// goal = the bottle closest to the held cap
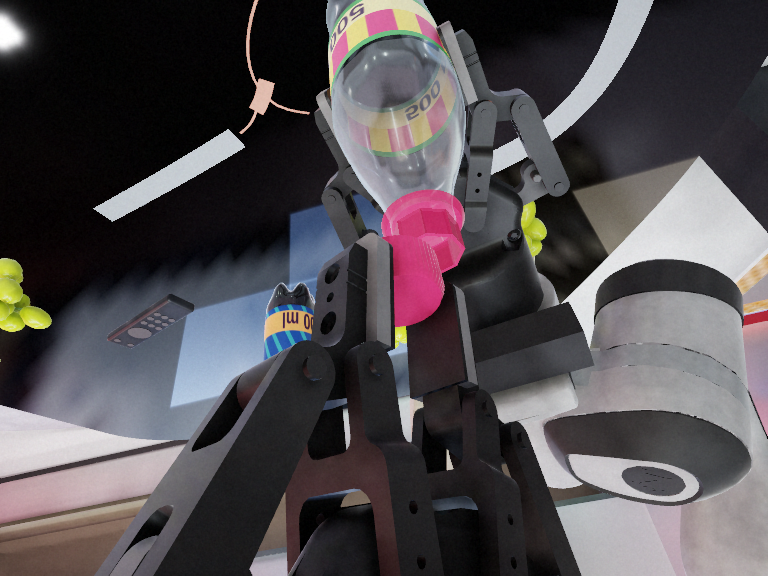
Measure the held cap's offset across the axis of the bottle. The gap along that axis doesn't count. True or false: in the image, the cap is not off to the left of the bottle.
False

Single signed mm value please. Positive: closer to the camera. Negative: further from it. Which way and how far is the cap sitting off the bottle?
4

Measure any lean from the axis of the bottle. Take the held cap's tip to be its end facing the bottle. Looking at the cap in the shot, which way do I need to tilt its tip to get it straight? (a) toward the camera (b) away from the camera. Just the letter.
a
